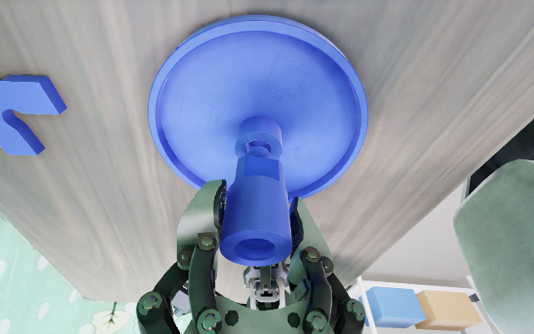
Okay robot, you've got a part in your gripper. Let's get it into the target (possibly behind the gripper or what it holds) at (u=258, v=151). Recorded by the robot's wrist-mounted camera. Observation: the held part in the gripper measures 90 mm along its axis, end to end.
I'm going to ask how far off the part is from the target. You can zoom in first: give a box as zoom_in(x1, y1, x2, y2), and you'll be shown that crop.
zoom_in(190, 120, 310, 240)
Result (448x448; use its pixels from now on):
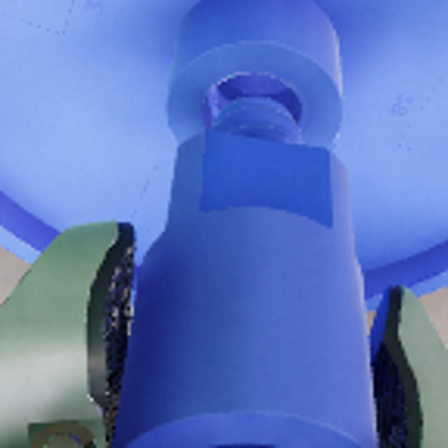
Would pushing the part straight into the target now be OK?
No. Move the part 0.55 cm away from the viewer. Then guide it straight in.
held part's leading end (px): (255, 122)
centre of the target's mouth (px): (254, 116)
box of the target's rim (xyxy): [201, 74, 306, 156]
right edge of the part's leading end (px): (293, 123)
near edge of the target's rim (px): (255, 73)
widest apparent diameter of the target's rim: 106 px
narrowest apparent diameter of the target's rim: 82 px
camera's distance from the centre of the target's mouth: 21.5 cm
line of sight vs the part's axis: 39.1°
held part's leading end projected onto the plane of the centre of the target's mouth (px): (256, 99)
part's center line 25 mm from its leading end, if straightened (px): (252, 198)
